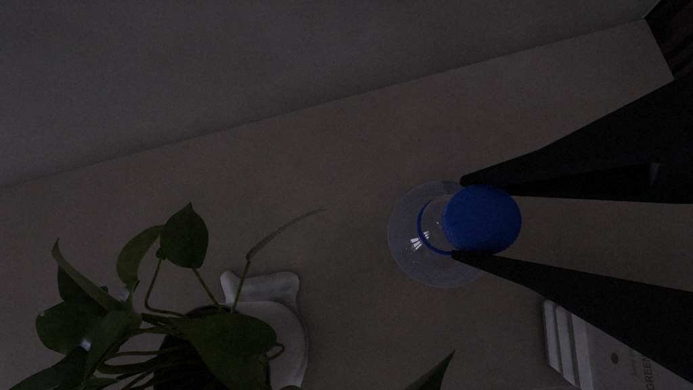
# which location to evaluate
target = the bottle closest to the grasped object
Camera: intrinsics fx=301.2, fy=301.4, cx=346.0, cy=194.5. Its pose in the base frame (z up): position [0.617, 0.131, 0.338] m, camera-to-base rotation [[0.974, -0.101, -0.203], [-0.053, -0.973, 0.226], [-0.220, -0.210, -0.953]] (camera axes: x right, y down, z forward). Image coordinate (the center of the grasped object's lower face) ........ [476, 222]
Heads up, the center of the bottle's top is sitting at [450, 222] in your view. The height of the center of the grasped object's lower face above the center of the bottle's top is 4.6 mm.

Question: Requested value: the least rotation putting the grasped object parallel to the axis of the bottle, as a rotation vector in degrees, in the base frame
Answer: [0, -1, 0]

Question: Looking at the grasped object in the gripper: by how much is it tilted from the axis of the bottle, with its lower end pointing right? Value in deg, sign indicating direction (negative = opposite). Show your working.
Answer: Lower end at [476, 222]
10 mm back along its center line: [481, 219]
If it were straight, that would be at [481, 219]
The difference has a component of 0.3 px right
At about 2.65 px/mm, that's 0.3 / 2.65 = 0.1 mm
Its rear end leans asin(0.1 / 10) = 1° that way, so its lower end points left
So: -1

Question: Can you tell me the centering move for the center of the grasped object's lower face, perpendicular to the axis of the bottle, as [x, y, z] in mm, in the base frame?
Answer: [-10.4, 1.5, 0.0]

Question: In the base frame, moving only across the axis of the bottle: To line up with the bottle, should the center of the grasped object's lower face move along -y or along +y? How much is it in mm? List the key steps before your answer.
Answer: Move right ≈ -10.5 mm, along [1.00, -0.05, 0.00]
Move down in the image ≈ -0.9 mm, along [-0.05, -1.00, 0.00]
y: -10.5 × -0.05 + -0.9 × -1.0 = 1.4 mm
So: +y, 1.4 mm

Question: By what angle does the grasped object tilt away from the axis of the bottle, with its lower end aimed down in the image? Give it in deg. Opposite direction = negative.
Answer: 0

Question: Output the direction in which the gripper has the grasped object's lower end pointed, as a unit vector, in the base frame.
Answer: [-0.01, 0.00, -1.00]

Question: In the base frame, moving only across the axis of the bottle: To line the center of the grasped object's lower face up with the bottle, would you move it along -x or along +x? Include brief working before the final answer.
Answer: Move right ≈ -10.5 mm, along [1.00, -0.05, 0.00]
Move down in the image ≈ -0.9 mm, along [-0.05, -1.00, 0.00]
x: -10.5 × 1.0 + -0.9 × -0.05 = -10.5 mm
So: -x

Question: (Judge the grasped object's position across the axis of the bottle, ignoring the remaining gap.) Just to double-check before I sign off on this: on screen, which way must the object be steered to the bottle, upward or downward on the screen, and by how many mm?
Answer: Upward, 0.9 mm

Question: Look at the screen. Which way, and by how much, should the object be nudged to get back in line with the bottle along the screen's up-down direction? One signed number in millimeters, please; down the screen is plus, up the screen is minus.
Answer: -0.9 mm
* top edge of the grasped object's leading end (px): [473, 189]
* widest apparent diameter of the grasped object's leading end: 73 px
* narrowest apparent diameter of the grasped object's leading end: 66 px
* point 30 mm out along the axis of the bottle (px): [458, 211]
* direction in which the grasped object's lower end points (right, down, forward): [0.21, 0.22, 0.95]
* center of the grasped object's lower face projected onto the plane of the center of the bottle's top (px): [474, 223]
